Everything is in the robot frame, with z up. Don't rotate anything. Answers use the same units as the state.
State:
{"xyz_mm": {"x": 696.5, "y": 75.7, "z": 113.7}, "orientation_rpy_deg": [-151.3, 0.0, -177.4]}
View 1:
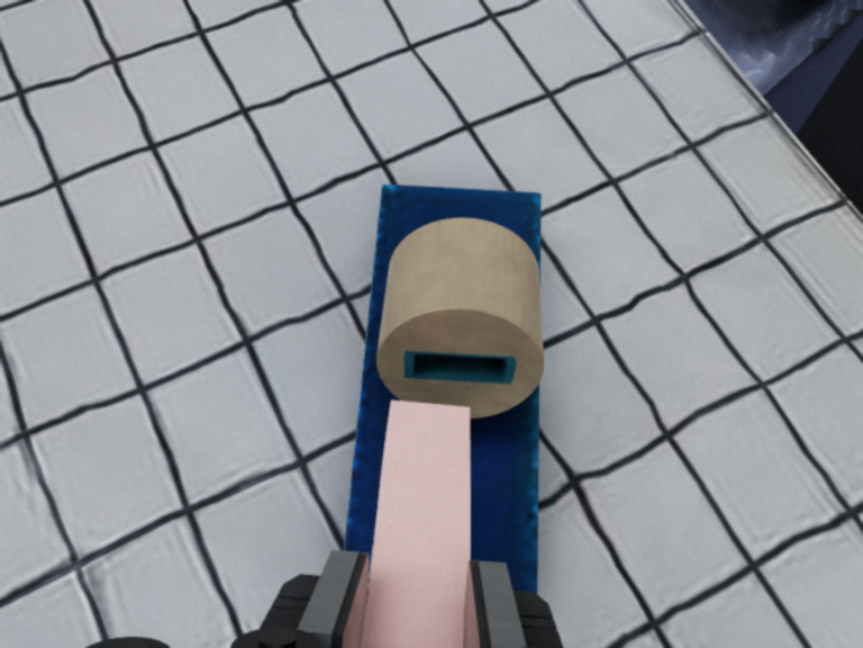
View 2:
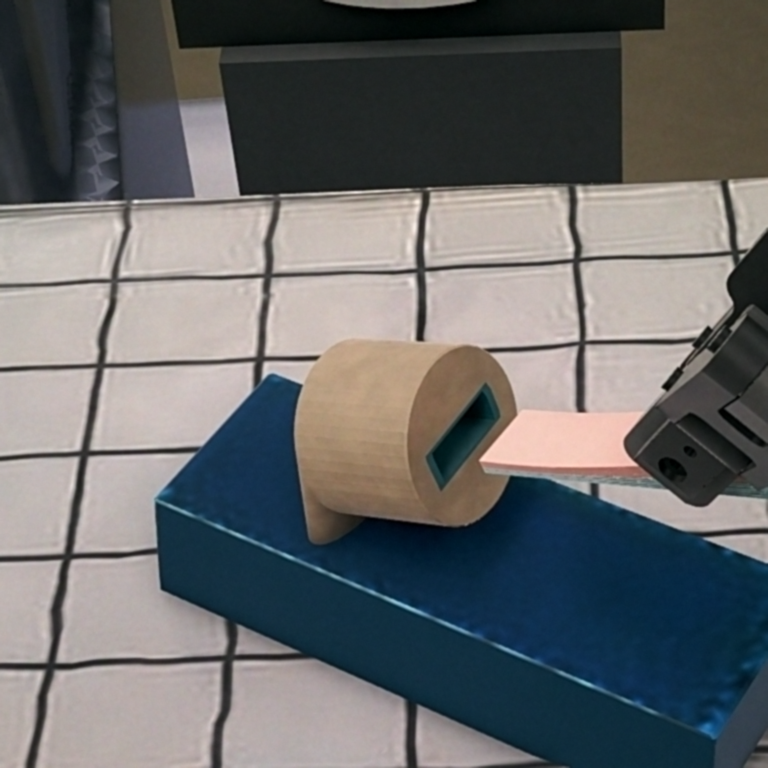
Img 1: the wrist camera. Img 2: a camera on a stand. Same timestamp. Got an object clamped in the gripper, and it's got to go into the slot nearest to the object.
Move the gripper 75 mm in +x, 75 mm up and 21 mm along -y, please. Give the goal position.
{"x": 771.5, "y": 54.7, "z": 188.7}

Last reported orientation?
[-151.3, 0.0, -177.4]
